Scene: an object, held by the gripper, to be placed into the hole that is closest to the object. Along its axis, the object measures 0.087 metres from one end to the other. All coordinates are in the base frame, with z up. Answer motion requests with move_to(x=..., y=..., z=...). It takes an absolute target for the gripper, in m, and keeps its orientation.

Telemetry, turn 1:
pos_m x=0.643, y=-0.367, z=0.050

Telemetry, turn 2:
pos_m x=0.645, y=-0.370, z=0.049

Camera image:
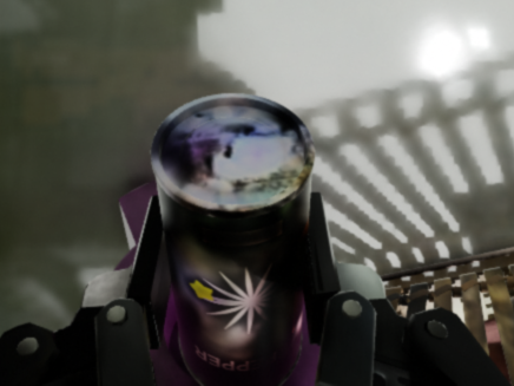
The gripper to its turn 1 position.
move_to(x=0.643, y=-0.367, z=0.050)
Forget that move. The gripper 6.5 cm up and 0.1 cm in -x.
move_to(x=0.644, y=-0.370, z=0.114)
